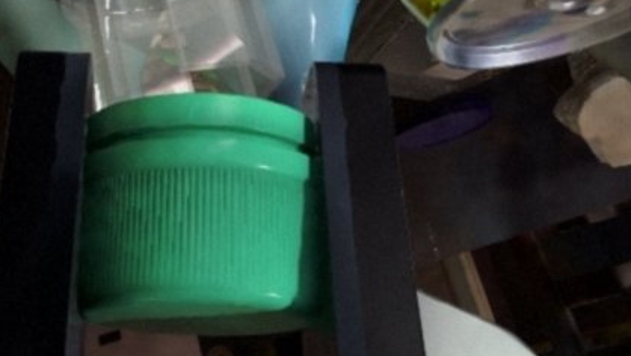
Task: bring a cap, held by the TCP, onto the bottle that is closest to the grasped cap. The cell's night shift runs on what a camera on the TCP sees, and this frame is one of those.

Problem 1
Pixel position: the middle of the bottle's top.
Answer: [192, 100]
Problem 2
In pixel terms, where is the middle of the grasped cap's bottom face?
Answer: [199, 133]
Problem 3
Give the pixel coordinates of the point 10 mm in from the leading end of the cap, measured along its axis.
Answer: [198, 227]
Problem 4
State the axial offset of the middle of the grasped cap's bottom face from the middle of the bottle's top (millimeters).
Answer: 3.7
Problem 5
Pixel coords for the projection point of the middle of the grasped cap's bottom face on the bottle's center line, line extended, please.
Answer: [200, 133]
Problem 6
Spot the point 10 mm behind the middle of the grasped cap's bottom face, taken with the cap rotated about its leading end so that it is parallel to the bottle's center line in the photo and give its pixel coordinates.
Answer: [223, 225]
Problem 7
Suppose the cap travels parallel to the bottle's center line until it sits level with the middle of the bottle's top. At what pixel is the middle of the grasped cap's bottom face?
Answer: [191, 100]
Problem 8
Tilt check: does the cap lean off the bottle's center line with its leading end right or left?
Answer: right
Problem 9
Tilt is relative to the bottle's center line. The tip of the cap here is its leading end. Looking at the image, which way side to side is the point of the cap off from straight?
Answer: Right
